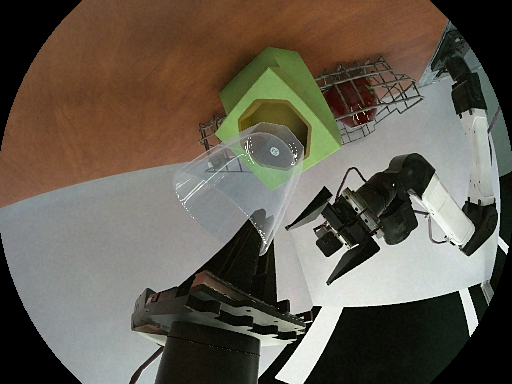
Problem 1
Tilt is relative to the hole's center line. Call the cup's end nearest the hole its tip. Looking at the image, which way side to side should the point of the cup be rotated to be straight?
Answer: Left
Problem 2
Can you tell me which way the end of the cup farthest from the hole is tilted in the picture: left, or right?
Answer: Left
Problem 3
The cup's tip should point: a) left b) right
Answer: a
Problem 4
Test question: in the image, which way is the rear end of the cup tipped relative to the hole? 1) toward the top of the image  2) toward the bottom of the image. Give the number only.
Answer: 2
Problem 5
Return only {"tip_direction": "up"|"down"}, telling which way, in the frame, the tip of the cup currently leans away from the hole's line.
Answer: {"tip_direction": "up"}
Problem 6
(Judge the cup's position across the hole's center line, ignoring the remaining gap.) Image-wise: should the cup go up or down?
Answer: Up
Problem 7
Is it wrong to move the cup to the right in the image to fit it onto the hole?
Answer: Yes
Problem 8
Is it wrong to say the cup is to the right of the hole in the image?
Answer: No
